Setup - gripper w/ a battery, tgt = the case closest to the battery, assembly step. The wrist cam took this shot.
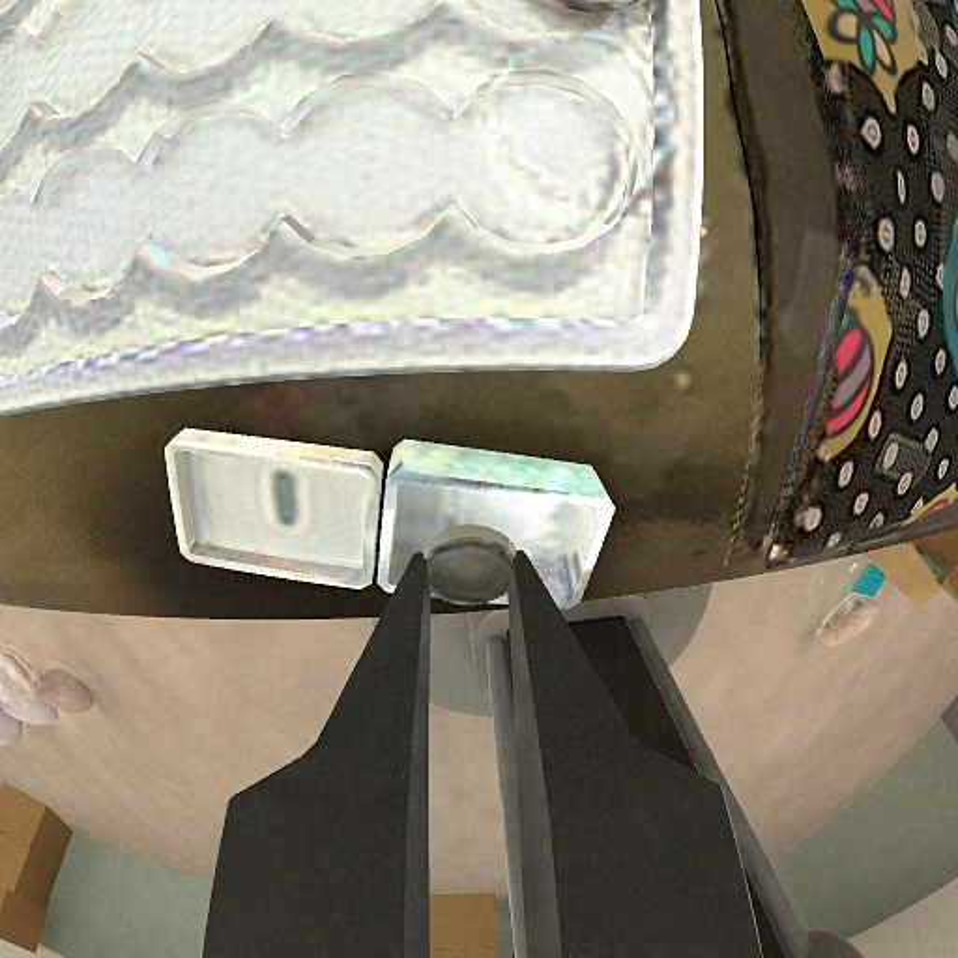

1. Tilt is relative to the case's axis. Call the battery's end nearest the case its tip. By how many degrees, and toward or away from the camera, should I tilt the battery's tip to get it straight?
8 degrees, away from the camera.

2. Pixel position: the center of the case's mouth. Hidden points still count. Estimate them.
(492, 548)

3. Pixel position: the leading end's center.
(469, 556)

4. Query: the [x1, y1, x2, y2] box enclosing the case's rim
[386, 479, 605, 602]

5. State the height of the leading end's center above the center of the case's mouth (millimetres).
1.2 mm

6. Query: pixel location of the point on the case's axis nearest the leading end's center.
(493, 554)

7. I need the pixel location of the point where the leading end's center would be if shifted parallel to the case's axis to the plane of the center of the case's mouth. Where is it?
(469, 550)

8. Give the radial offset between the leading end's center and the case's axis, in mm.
2.9 mm

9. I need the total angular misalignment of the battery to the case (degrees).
8°
